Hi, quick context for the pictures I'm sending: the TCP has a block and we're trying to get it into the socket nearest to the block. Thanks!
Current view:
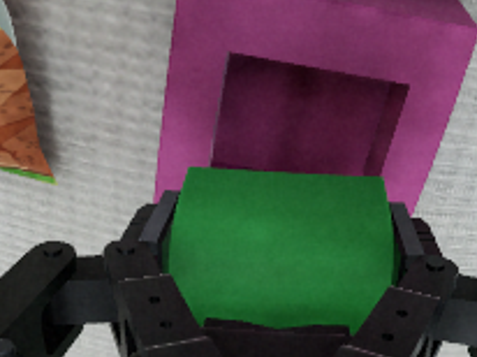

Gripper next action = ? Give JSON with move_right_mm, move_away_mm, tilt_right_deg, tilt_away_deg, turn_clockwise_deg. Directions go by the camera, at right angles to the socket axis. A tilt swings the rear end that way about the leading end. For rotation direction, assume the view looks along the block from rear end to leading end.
{"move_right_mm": 5.7, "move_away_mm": -22.9, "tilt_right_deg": 0, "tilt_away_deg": 2, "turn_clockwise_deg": 8}
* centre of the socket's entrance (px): [300, 146]
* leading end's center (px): [281, 246]
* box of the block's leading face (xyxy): [188, 165, 383, 309]
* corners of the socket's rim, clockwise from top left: [226, 51], [410, 84], [362, 224], [202, 197]
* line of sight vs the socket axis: 34°
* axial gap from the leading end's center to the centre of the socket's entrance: 29.3 mm
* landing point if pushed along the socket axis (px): [283, 194]
